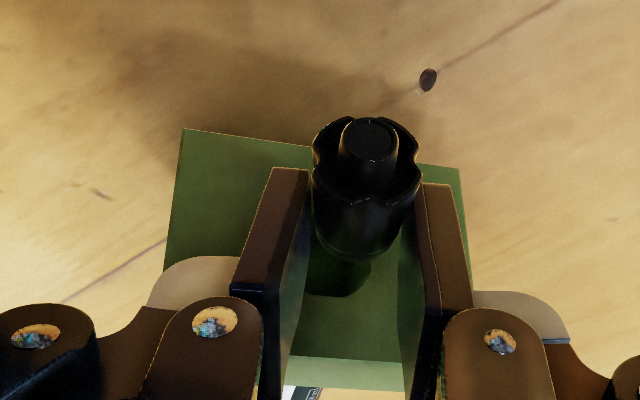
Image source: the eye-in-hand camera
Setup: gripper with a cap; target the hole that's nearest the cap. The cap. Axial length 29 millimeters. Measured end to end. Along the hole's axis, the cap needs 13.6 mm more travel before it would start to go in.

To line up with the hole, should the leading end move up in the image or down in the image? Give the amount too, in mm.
Up, 0.2 mm

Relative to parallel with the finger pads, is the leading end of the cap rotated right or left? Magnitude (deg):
Left, 1.3°

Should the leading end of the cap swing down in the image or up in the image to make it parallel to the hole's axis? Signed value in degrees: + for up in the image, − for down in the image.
+3.3

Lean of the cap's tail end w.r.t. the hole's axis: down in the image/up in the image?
Up

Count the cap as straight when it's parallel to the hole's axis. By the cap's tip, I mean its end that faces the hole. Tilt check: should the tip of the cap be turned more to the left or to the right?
left

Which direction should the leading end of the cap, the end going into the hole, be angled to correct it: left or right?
left
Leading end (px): (355, 227)
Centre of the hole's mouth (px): (326, 251)
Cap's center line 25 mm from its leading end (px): (367, 151)
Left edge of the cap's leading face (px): (315, 227)
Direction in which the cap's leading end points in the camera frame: [-0.03, 0.52, 0.85]
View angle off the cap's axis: 29.2°
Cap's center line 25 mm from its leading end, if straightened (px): (402, 161)
